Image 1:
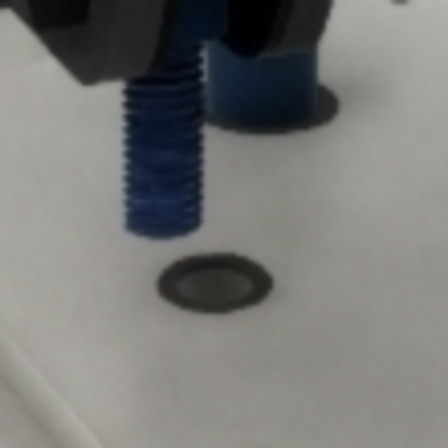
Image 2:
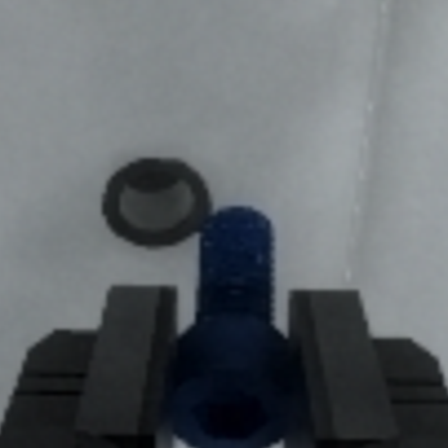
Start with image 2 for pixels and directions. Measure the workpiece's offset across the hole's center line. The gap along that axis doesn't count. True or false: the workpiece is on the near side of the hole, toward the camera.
True

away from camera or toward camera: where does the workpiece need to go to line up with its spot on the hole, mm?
away from camera, 1.7 mm

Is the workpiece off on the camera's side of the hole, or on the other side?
the camera's side

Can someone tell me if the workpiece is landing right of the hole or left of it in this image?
It's landing right of it.

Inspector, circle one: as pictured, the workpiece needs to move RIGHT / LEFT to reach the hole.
Left

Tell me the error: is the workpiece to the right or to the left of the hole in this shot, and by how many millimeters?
To the right, 8.6 millimeters

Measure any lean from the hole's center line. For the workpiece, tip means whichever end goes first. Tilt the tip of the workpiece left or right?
Left

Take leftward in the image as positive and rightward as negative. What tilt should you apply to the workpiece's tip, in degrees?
8°

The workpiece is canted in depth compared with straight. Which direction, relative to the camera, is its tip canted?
Toward the camera

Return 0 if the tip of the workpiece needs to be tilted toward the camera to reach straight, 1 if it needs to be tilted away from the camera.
1
